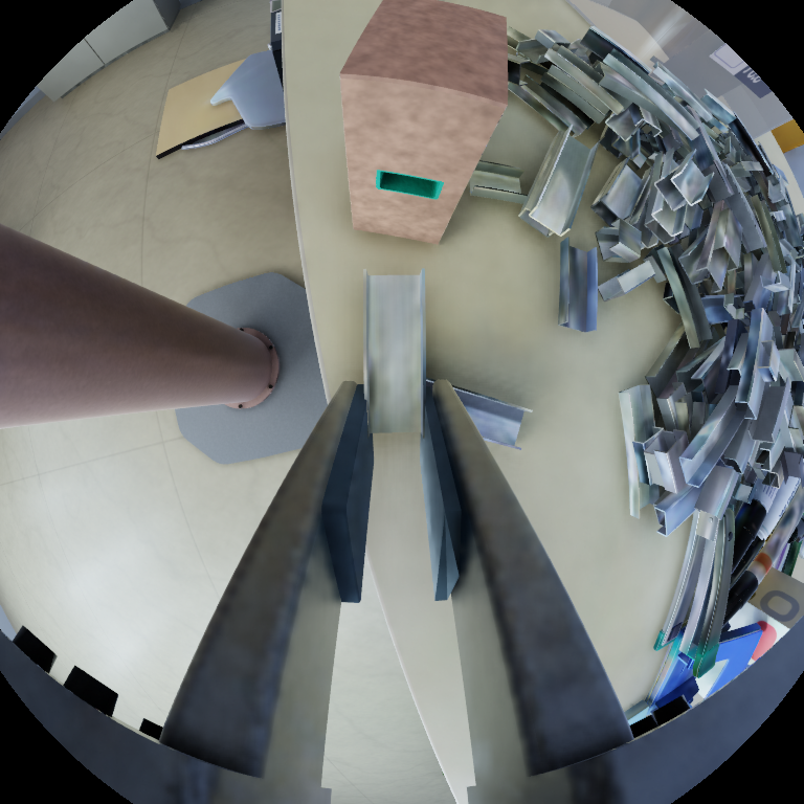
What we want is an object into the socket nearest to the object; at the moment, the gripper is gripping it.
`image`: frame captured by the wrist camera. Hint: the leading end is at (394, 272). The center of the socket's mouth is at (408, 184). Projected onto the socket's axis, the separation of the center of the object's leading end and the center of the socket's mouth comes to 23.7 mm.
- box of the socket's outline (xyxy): [379, 171, 440, 198]
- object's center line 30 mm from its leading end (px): (395, 411)
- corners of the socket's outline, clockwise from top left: (380, 171), (440, 182), (434, 198), (379, 188)
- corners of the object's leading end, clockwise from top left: (363, 268), (424, 268), (422, 275), (365, 276)
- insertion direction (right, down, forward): [0.17, -0.99, -0.03]
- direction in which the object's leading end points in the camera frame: [-0.01, -0.99, -0.12]
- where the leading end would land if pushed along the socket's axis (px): (411, 184)
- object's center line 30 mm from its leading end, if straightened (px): (369, 411)
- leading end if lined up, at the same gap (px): (390, 272)
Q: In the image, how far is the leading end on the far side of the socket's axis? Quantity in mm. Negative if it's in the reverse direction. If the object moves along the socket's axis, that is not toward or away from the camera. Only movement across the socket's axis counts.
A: 0
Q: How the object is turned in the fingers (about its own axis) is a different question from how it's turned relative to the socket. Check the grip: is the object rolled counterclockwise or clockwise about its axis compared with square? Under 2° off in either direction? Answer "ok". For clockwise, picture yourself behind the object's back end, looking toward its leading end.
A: ok
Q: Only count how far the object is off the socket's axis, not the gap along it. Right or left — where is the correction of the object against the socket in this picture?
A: Left
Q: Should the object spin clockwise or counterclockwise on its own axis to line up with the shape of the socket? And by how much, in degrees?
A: clockwise, 3°
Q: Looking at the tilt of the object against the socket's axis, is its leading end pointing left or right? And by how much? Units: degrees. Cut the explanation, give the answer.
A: left, 10°
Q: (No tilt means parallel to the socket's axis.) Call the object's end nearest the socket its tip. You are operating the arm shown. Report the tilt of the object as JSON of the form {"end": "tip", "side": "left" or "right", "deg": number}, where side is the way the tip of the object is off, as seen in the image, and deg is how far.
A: {"end": "tip", "side": "left", "deg": 10}
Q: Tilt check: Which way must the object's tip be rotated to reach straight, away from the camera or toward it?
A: The tip must be rotated 5° away from the camera.
